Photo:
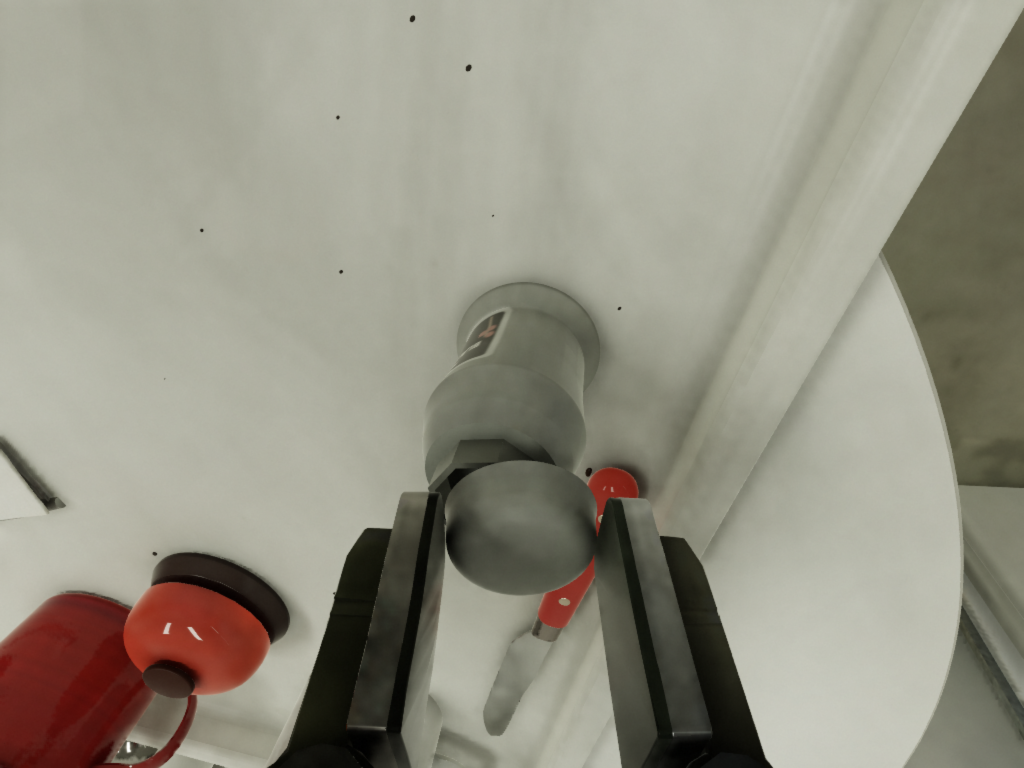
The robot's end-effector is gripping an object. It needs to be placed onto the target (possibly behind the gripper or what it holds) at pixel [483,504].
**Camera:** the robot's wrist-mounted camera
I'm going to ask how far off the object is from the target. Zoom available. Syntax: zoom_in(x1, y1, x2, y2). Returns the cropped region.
zoom_in(380, 330, 680, 630)
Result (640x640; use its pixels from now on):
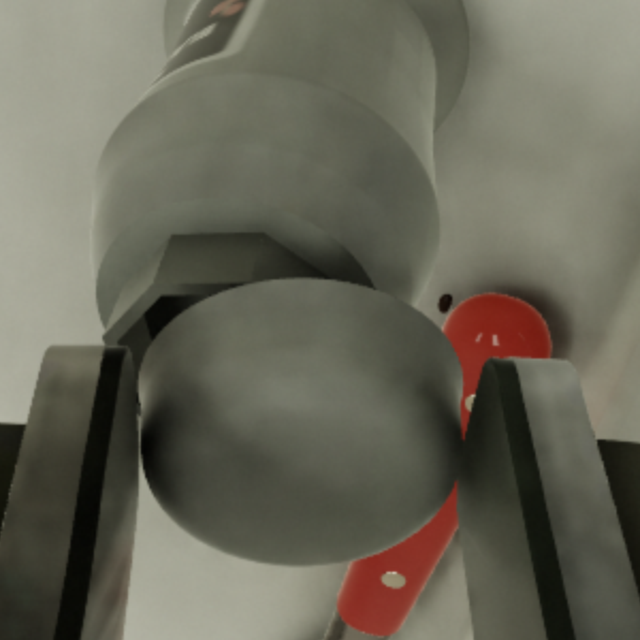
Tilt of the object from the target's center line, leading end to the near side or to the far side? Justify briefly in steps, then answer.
Leading end at (300, 393)
10 mm back along its center line: (302, 487)
If it were straight, that would be at (283, 480)
The difference has a component of 3.9 px to the far side
At about 7.82 px/mm, that's 3.9 / 7.82 = 0.5 mm
Its back end leans asin(0.5 / 10) = 3° that way, so its leading end points to the near side
Final answer: Near side
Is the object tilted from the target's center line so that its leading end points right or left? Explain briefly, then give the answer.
Leading end at (300, 393)
10 mm back along its center line: (302, 487)
If it were straight, that would be at (283, 480)
The difference has a component of 20.1 px right
At about 11.85 px/mm, that's 20.1 / 11.85 = 1.7 mm
Its back end leans asin(1.7 / 10) = 10° that way, so its leading end points left
Final answer: Left
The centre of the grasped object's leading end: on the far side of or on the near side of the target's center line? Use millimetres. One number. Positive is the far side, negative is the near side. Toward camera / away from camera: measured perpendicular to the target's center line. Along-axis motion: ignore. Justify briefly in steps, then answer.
Leading end at (300, 393), target at (221, 372)
Gap along the axis ≈ 3.2 mm
Pushed straight on, it lands at (305, 369)
Its miss has a component of 23.7 px to the near side
Scale that way ≈ 7.48 px/mm
Offset = 23.7 / 7.48 = 3.2 mm
Final answer: -3.2
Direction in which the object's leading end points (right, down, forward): [0.00, -0.60, 0.80]
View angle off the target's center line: 47°
